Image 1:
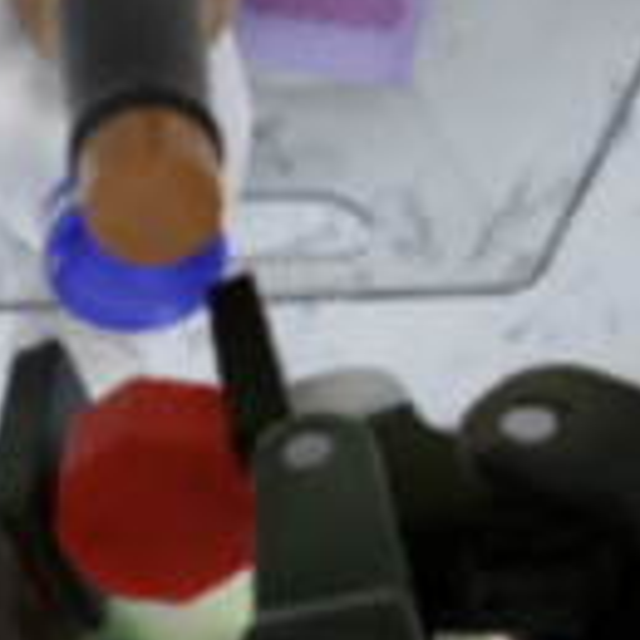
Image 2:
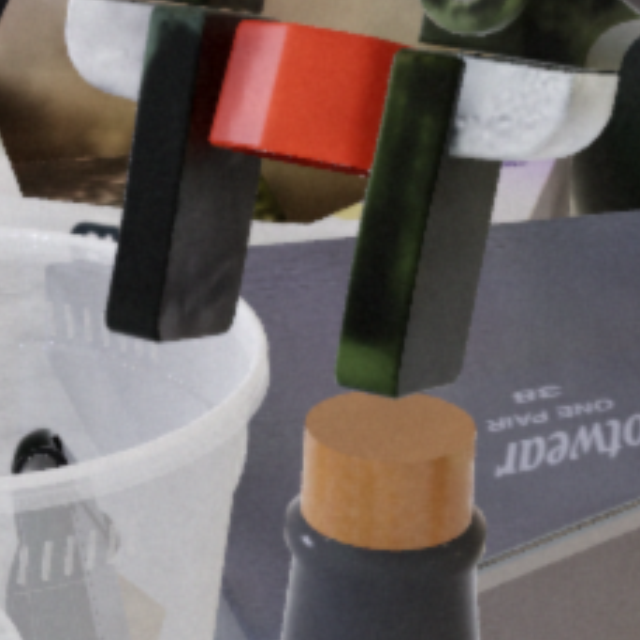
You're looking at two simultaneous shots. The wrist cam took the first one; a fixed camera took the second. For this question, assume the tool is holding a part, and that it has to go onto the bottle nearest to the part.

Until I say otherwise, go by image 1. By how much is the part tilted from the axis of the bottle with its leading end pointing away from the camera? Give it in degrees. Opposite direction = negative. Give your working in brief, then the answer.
If it were straight, the part would be seen about 55° from end-on
It's seen about 32° from end-on
Its back end leans 55 - 32 = 23° closer to the camera, so its leading end points farther from the camera
Answer: +23

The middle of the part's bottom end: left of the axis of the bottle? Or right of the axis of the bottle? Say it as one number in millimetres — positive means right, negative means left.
-4.1

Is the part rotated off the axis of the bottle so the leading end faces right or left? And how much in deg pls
5° right

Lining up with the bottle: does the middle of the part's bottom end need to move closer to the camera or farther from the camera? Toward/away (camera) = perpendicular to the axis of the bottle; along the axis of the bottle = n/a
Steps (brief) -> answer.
Image 1: leading end at (162, 460), bottle at (153, 212)
Image 2: leading end at (315, 164), bottle at (390, 424)
Let g be the gap along the axis, d the offset away from image 1's camera, and s the offset to the right in image 1
s ≈ -4.1 mm
In image 1 it looks 30.0 mm out along the axis: 0.62 g + 0.79 d + 0.02 s = 30.0
In image 2 it looks 28.6 mm out along the axis: 0.91 g - 0.34 d - 0.24 s = 28.6
Solving: g = 34.5 mm, d = 11.0 mm
Answer: closer
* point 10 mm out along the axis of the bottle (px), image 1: (162, 259)
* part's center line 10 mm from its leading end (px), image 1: (160, 507)
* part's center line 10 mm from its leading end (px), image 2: (333, 75)
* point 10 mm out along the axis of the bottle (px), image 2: (394, 347)
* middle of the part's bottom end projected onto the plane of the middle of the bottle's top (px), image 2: (304, 444)
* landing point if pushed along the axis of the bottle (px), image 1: (135, 275)
